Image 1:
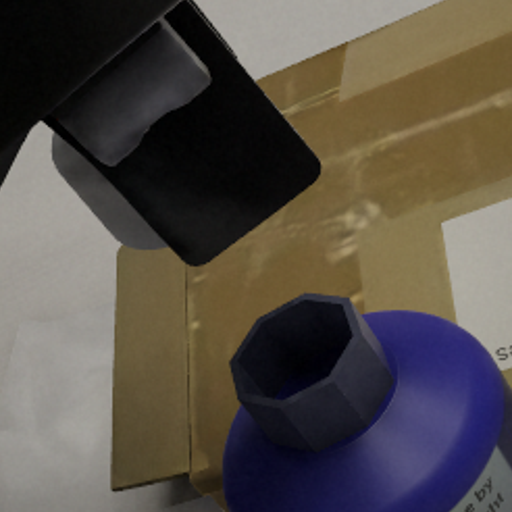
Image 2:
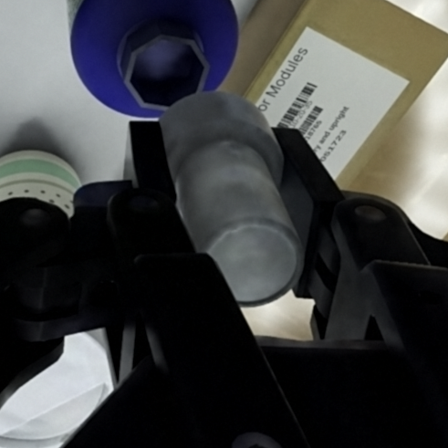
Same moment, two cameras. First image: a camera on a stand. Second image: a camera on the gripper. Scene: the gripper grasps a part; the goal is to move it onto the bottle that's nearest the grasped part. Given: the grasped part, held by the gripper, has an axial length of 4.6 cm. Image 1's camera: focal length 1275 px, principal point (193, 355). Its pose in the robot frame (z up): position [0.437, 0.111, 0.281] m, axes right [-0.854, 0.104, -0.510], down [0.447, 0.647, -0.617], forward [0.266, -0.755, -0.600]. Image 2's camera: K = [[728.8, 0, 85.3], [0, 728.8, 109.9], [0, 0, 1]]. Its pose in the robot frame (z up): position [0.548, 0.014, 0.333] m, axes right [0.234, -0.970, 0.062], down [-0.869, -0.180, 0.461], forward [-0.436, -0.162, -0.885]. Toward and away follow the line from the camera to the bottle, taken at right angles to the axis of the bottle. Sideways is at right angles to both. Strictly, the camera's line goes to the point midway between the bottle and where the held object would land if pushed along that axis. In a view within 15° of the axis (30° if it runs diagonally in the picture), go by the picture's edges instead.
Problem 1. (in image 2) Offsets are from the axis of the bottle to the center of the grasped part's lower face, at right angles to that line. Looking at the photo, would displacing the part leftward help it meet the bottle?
Yes

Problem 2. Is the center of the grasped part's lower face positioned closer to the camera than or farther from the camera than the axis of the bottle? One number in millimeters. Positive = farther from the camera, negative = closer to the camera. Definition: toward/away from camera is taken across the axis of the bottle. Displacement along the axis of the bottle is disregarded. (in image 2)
4.9

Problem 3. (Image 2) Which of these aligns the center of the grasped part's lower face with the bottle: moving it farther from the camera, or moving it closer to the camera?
Closer

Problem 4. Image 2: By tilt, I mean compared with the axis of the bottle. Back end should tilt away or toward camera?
away

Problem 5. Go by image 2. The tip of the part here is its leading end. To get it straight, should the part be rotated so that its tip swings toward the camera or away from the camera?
Toward the camera

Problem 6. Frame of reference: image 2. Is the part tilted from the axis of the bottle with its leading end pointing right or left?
Right

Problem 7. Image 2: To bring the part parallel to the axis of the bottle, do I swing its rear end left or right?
Right
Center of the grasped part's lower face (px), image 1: (190, 170)
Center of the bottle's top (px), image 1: (293, 348)
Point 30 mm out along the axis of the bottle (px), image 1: (195, 216)
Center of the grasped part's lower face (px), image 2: (209, 147)
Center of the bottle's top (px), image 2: (167, 74)
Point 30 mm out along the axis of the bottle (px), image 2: (187, 127)
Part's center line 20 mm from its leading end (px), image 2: (225, 191)
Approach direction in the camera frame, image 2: [-0.06, -0.46, 0.89]
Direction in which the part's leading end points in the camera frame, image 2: [-0.01, -0.41, 0.91]
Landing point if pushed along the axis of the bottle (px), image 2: (183, 85)
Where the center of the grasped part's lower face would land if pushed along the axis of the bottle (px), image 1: (299, 320)

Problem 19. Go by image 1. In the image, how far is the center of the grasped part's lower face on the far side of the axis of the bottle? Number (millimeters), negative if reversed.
4.7

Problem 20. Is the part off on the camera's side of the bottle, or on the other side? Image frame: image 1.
the other side

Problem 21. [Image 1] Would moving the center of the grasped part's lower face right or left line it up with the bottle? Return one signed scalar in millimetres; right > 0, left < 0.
-3.3
